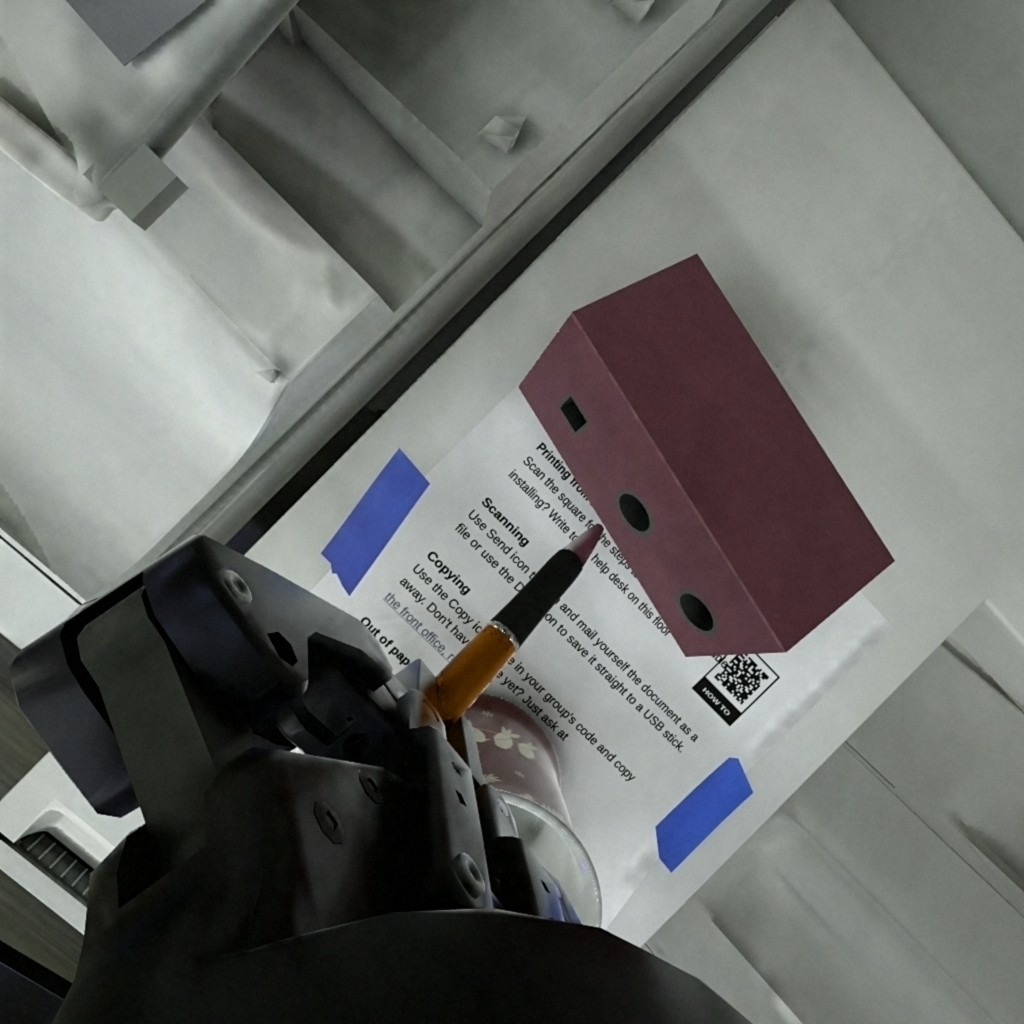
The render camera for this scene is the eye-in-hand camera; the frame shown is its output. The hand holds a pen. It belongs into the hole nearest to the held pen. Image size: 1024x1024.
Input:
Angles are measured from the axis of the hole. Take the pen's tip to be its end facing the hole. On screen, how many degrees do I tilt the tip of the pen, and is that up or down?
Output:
12.3°, down
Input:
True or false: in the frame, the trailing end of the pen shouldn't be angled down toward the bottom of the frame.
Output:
True
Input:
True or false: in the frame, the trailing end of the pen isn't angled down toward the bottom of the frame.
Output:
False
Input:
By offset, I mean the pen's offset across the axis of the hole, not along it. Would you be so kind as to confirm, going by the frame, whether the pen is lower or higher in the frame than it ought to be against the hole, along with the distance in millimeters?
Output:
Higher, 2.0 mm
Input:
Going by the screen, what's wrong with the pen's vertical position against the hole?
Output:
It's high
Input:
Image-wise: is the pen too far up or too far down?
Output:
Too far up
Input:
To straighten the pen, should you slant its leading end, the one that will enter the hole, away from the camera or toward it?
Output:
toward
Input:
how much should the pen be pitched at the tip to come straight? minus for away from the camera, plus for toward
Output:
+12.6°
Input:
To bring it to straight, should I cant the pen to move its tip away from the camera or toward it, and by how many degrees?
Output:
Tip toward the camera, 12.6°
